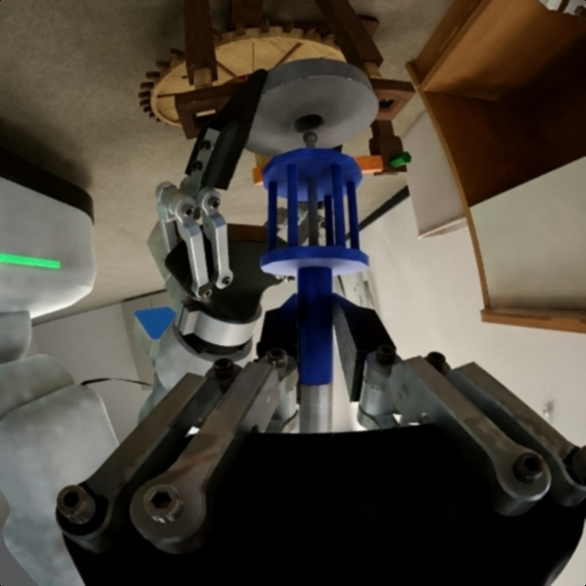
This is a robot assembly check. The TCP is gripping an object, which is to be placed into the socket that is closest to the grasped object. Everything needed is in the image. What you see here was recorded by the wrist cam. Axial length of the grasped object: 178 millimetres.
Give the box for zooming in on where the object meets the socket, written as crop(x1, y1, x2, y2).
crop(250, 110, 350, 210)
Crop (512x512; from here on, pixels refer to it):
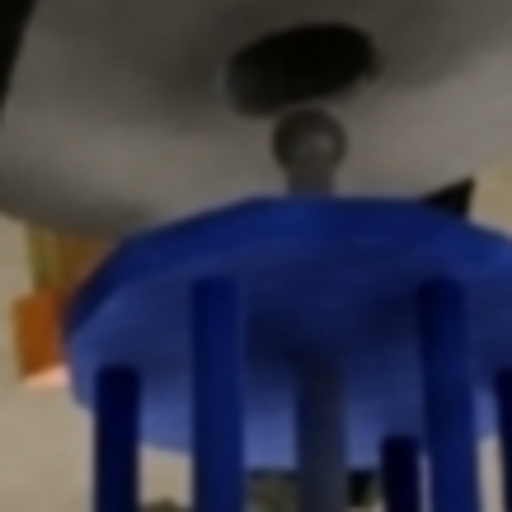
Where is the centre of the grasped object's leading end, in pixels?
[307, 114]
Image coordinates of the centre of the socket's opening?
[301, 72]
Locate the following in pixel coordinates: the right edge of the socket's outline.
[380, 53]
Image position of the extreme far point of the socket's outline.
[312, 110]
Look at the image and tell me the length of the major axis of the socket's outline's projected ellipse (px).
162 px
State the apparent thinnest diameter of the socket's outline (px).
82 px
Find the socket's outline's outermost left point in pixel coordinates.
[222, 93]
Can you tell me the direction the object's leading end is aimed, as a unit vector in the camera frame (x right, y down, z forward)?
[-0.01, -1.00, 0.08]
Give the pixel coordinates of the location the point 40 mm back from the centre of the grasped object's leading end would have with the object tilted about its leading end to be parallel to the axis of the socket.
[400, 453]
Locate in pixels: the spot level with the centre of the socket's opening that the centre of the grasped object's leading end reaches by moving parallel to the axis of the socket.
[296, 74]
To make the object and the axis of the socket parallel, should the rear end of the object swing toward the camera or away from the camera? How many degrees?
Away, 7°
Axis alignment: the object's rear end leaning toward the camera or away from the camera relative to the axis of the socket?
Toward
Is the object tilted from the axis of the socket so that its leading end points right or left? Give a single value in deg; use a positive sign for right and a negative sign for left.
+10
